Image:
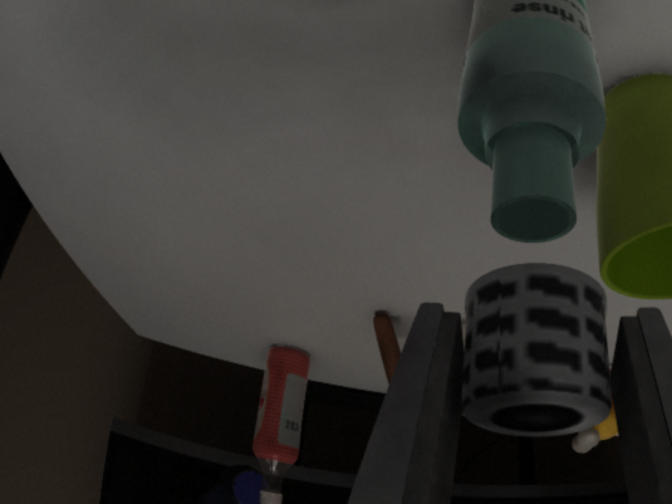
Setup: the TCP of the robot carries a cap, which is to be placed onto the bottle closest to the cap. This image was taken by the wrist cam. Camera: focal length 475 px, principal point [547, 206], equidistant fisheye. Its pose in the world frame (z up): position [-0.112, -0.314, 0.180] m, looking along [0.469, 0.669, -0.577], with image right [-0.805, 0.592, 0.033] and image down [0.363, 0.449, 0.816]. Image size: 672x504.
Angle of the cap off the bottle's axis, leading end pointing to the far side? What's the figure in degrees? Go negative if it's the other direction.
8

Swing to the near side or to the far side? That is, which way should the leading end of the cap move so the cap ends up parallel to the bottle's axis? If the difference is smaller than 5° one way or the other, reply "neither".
near side

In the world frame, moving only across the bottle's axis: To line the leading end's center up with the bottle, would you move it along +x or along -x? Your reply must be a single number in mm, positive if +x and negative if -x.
4

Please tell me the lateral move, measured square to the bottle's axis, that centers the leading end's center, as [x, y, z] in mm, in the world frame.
[4.2, 5.4, 0.0]

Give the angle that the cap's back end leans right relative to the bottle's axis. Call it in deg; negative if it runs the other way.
-1

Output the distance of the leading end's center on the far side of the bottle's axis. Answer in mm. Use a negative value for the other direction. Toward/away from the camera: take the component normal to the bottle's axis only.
-7

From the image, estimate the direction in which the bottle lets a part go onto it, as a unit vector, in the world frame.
[0.00, 0.00, -1.00]

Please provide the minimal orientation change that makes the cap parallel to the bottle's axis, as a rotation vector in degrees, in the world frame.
[-7, 4, 0]
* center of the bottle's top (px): [533, 220]
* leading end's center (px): [535, 304]
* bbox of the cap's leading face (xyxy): [465, 262, 606, 337]
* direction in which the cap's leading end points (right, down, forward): [-0.02, -0.72, 0.69]
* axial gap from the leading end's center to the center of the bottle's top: 24 mm
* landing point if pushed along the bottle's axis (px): [533, 203]
